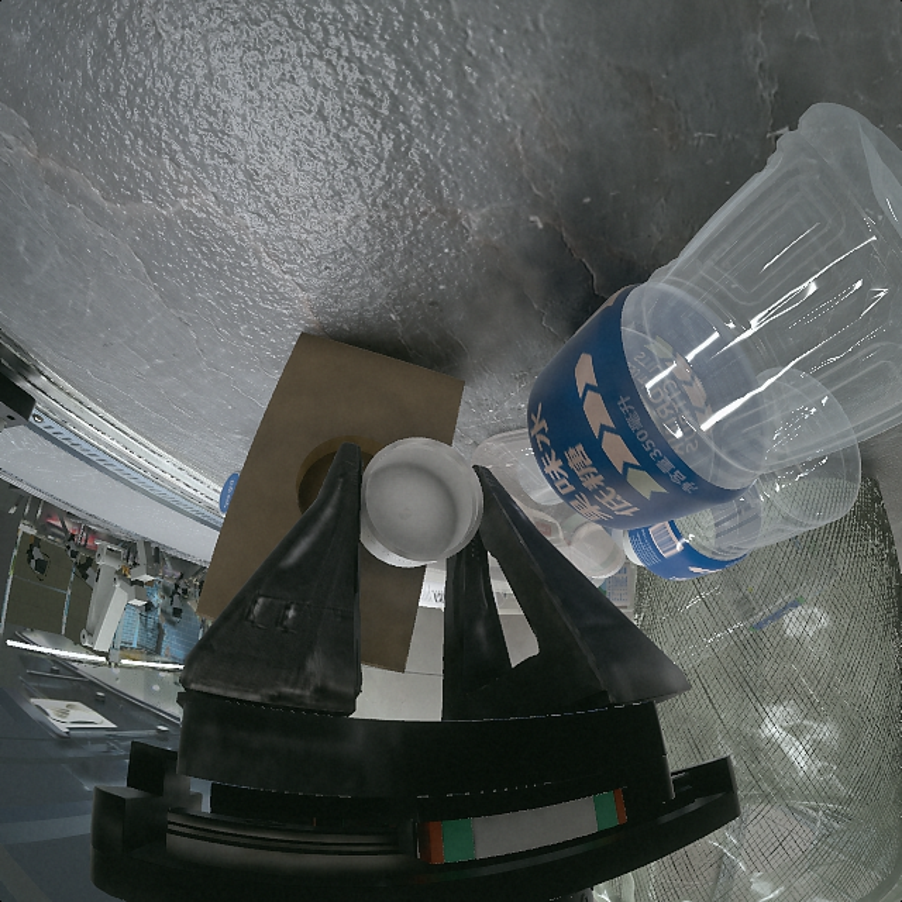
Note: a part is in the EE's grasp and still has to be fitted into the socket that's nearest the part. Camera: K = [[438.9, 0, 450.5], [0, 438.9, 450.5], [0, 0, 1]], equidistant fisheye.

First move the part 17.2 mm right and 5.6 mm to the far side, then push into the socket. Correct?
Not yet. That move goes the wrong way. Swing the part's back end 3.1° left, pivoting on its leading end. Move the part 17.2 mm left and 5.6 mm to the far side. Then guide it straight in.
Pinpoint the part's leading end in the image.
(405, 514)
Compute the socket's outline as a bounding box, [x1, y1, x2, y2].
[295, 435, 409, 545]
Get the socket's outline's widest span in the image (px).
114 px
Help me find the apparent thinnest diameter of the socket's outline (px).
108 px
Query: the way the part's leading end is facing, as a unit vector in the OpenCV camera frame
[-0.31, 0.33, 0.89]
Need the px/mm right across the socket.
3.2
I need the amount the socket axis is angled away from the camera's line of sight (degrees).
18.0°
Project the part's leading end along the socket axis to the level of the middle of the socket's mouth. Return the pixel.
(397, 525)
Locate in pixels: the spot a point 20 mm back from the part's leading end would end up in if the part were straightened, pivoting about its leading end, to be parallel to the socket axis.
(420, 493)
